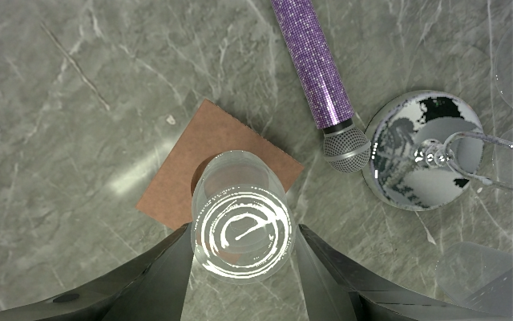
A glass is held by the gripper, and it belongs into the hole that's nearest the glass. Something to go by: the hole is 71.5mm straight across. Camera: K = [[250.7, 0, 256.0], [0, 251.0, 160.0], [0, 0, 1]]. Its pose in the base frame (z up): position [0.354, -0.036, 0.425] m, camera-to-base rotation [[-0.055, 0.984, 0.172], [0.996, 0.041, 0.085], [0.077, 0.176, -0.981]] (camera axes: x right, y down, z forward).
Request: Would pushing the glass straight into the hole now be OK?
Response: No. Tilt the glass's back end 2° left and 2° to the far side, pivoting on its leading end. Shift the glass 8.1 mm left and 4.8 mm to the far side. Then slide it straight in.
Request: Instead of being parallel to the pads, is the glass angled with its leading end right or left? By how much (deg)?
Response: left, 5°
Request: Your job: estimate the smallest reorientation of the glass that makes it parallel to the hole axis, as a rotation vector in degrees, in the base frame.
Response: [2, 2, 0]
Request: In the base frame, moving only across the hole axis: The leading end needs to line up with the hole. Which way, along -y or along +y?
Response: -y
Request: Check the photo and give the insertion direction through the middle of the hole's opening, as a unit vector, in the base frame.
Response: [0.00, 0.00, -1.00]
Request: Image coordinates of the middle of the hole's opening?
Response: (228, 188)
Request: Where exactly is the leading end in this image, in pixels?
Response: (236, 184)
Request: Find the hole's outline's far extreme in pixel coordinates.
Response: (226, 223)
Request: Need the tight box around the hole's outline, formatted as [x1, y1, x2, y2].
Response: [190, 152, 264, 223]
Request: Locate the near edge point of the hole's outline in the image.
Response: (230, 152)
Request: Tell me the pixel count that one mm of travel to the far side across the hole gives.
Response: 1.0
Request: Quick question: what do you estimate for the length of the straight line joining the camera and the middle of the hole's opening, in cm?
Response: 24.7 cm
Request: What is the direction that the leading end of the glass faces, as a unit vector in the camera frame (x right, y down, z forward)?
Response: [-0.11, -0.14, 0.98]
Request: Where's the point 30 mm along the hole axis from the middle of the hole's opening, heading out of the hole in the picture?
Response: (226, 198)
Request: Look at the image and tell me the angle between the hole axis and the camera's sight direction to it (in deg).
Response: 17°
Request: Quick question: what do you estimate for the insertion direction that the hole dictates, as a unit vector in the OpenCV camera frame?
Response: [-0.08, -0.18, 0.98]
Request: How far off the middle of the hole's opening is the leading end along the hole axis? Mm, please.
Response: Unclear from this far: probably 0 to 5 mm. A closer look would settle it.
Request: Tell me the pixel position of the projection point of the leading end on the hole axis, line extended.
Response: (228, 189)
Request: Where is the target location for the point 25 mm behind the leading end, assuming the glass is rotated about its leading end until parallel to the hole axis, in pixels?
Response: (236, 192)
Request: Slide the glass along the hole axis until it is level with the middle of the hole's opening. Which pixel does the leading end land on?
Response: (236, 184)
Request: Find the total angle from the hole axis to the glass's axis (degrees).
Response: 3°
